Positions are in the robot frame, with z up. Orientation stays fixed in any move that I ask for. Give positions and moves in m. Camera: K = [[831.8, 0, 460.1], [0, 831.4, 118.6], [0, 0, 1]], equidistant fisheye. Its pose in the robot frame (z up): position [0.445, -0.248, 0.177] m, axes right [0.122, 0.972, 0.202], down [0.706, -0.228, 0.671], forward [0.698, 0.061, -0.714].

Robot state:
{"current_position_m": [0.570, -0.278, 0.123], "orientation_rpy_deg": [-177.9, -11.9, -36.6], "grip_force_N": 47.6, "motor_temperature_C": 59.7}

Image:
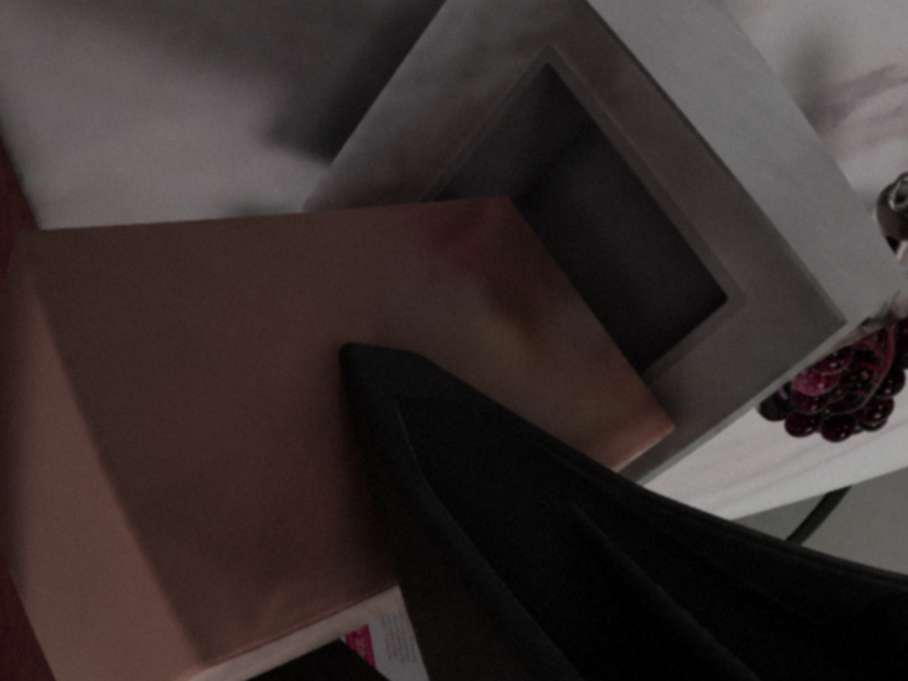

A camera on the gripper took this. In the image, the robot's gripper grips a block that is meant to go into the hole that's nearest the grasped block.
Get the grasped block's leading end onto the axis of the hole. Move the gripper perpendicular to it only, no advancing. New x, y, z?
[0.550, -0.267, 0.110]
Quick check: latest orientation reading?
[-177.9, -11.9, -36.6]
